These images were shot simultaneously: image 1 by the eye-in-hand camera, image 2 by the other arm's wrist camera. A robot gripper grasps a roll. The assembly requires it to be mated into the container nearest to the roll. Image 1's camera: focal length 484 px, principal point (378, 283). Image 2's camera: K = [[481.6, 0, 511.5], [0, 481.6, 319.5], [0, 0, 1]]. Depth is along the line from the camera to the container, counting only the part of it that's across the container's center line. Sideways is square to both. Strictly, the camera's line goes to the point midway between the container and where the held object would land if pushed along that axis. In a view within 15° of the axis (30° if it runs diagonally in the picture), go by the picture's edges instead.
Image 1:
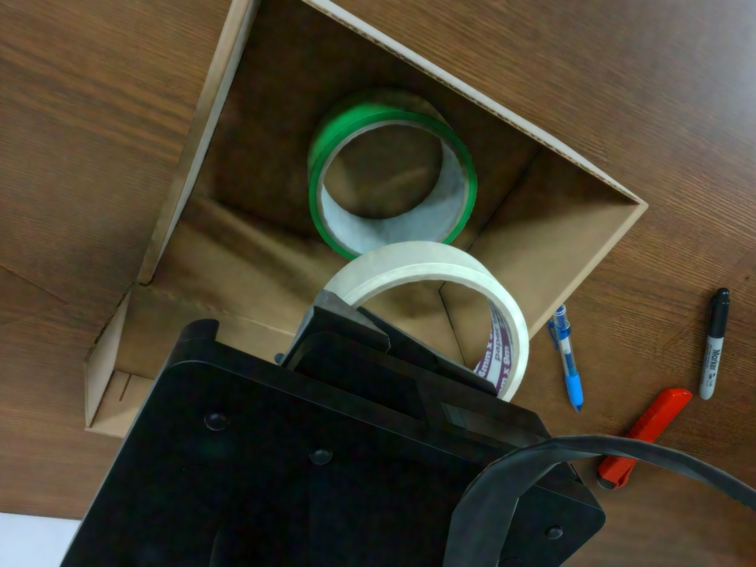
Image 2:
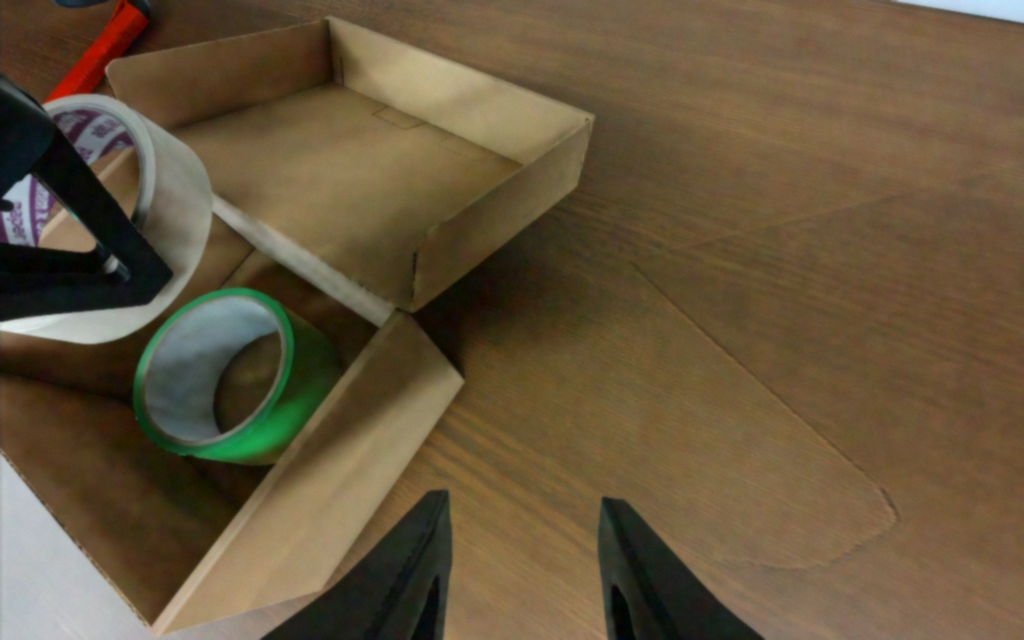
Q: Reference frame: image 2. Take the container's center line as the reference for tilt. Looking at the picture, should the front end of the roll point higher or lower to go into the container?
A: lower
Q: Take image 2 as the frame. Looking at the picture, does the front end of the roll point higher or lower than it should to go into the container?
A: higher
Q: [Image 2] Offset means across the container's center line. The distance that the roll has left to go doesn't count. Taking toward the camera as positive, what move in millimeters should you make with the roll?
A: 12.6 mm
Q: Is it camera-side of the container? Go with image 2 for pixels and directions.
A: No.
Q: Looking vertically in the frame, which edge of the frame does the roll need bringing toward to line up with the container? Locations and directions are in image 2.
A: The bottom edge
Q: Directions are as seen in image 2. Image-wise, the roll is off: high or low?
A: High
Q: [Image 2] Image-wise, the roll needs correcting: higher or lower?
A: Lower
